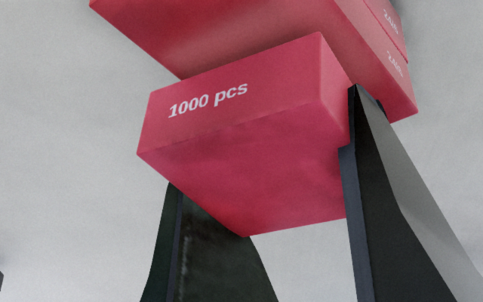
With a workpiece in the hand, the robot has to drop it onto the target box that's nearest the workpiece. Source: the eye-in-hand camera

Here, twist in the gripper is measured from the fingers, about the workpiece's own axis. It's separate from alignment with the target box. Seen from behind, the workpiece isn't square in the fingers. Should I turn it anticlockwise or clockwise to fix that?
anticlockwise
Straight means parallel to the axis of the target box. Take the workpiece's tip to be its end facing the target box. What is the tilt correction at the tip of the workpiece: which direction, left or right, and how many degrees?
Left, 5°
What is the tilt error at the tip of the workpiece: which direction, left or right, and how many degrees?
Right, 5°
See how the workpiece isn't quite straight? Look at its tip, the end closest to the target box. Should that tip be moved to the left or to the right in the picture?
Left
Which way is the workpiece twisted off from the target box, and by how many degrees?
Clockwise, 6°
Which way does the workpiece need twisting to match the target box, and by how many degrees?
Counterclockwise, 6°
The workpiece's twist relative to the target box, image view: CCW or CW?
CW
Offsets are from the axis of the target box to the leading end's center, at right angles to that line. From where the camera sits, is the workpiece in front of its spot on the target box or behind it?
behind
